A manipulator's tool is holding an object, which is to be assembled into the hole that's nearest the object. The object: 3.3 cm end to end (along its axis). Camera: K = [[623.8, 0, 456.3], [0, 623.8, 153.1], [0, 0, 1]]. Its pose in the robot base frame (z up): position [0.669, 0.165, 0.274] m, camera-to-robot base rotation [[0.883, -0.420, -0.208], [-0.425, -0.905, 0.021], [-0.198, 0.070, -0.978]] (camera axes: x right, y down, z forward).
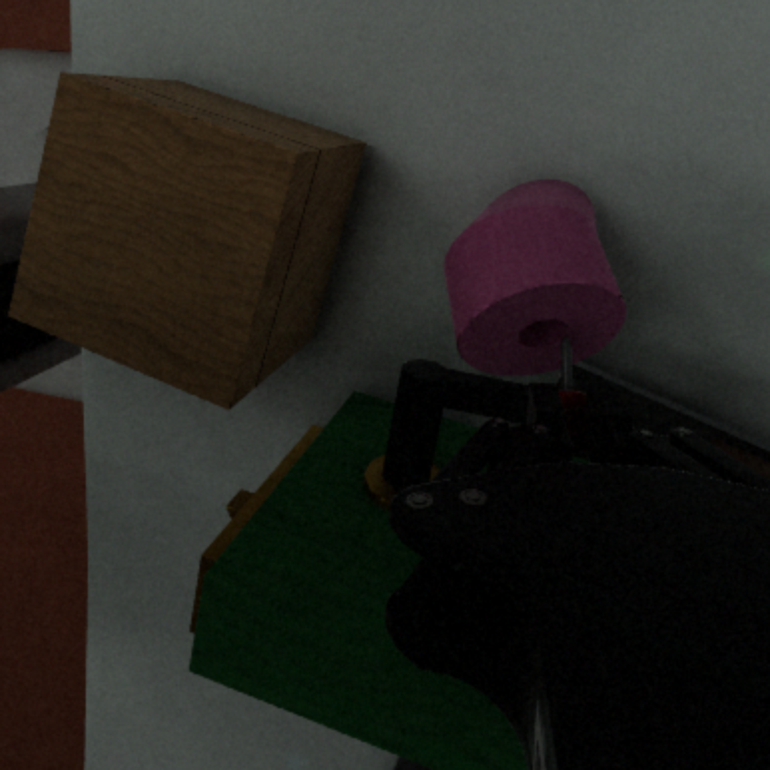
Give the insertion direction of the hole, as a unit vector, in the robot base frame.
[0.00, 0.70, -0.72]
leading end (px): [565, 335]
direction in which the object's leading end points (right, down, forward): [0.05, -0.86, 0.50]
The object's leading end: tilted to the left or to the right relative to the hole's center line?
right
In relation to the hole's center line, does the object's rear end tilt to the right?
no
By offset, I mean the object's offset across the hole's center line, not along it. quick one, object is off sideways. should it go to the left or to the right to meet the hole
to the left
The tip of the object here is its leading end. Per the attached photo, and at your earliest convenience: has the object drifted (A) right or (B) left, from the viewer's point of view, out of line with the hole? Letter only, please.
A
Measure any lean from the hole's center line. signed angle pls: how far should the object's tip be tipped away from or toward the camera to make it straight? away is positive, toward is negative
+13.3°
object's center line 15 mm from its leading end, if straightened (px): [579, 381]
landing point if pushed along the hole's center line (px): [563, 328]
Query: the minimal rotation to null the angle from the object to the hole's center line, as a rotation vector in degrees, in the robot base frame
[-10, 13, 12]
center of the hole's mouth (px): [542, 333]
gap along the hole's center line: 3 mm
